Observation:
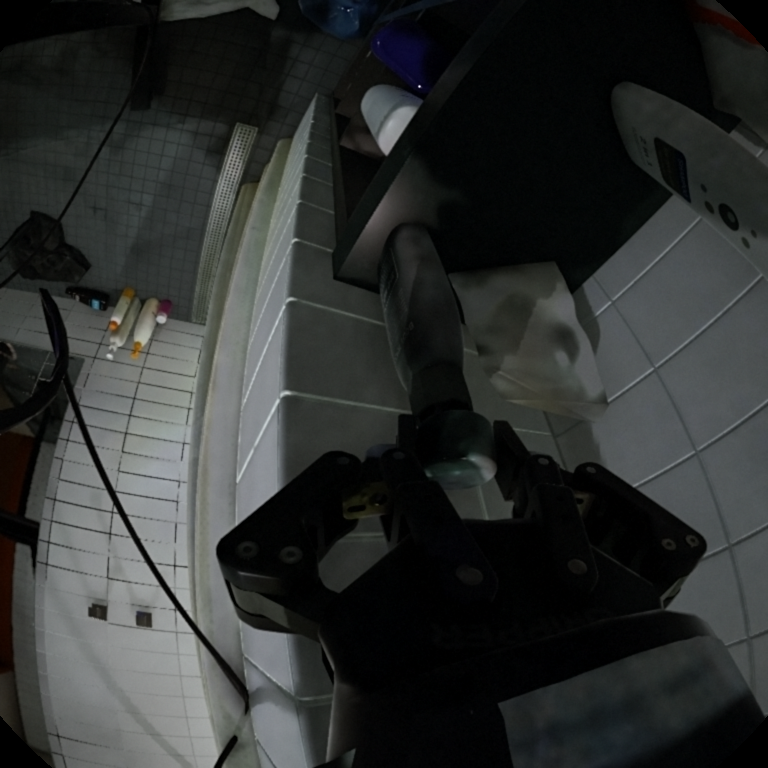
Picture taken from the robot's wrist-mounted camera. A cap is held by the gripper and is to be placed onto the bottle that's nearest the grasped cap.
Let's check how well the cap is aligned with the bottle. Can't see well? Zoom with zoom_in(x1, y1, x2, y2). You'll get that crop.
zoom_in(370, 350, 510, 490)
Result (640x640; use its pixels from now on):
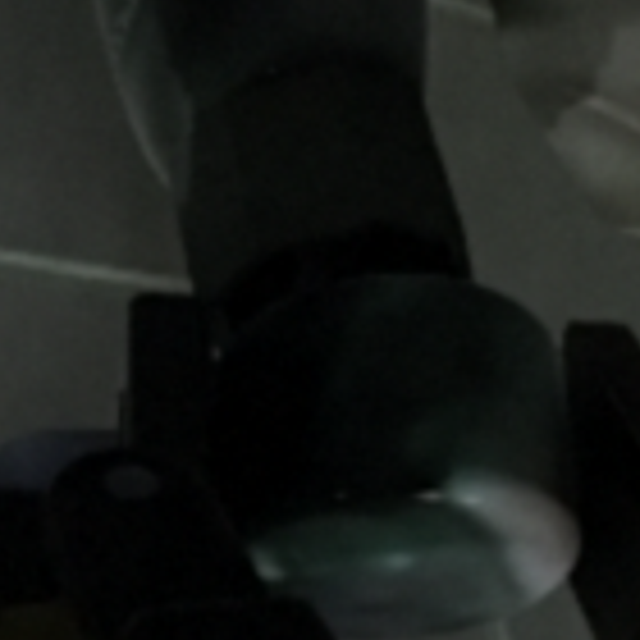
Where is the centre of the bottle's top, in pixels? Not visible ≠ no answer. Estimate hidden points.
(341, 299)
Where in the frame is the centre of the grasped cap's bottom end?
(384, 366)
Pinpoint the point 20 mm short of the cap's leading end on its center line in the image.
(395, 546)
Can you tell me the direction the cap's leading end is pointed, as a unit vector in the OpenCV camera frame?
[0.05, -0.78, 0.62]
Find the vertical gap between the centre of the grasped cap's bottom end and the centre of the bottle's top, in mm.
11.2 mm
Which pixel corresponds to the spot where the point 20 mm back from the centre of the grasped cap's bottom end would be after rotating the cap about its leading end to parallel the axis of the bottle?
(431, 549)
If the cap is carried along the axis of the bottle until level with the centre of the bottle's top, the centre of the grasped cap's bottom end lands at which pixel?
(359, 272)
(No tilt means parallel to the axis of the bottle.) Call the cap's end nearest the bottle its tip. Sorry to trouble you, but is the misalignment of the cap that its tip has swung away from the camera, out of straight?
Yes
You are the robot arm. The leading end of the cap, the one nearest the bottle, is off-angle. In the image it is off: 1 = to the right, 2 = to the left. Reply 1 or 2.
1
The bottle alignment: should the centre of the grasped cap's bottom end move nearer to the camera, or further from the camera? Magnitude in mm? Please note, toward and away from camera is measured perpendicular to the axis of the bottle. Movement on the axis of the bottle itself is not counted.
further, 5.1 mm
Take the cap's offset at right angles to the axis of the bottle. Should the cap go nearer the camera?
No
